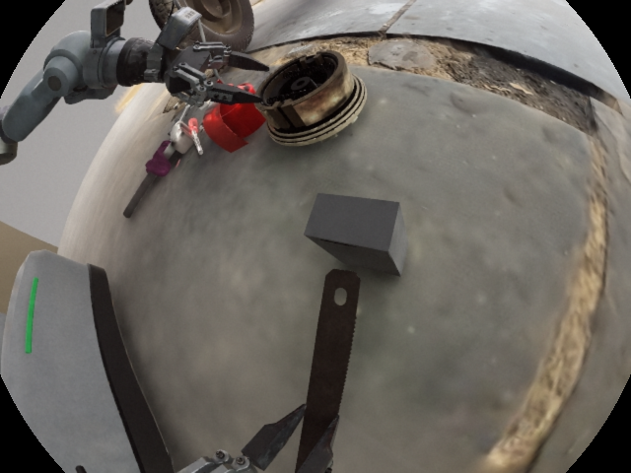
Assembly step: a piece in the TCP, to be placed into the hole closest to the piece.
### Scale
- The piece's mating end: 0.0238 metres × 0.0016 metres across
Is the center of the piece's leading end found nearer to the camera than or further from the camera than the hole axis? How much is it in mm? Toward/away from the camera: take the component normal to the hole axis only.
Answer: Hard to tell from this view: probably between 1 mm nearer and 12 mm further. I'd look again from closer, or from another side.

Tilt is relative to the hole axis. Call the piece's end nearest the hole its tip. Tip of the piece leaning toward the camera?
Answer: Yes

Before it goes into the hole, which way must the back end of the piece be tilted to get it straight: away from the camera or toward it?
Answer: The back end must be tilted 8° toward the camera.

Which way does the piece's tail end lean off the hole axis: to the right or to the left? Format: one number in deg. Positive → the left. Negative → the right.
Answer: -10

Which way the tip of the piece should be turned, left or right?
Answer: It should be turned to the right.

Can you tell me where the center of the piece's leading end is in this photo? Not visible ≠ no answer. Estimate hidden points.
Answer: (344, 270)

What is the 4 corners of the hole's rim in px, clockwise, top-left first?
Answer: (319, 238), (355, 246), (356, 247), (320, 240)

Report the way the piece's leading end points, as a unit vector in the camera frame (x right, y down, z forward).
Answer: [0.13, -0.99, 0.10]

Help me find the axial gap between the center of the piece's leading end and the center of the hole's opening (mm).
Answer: 14 mm

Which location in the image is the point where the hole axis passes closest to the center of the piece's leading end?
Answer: (330, 264)

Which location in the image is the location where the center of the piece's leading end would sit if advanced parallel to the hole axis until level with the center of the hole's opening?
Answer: (350, 249)
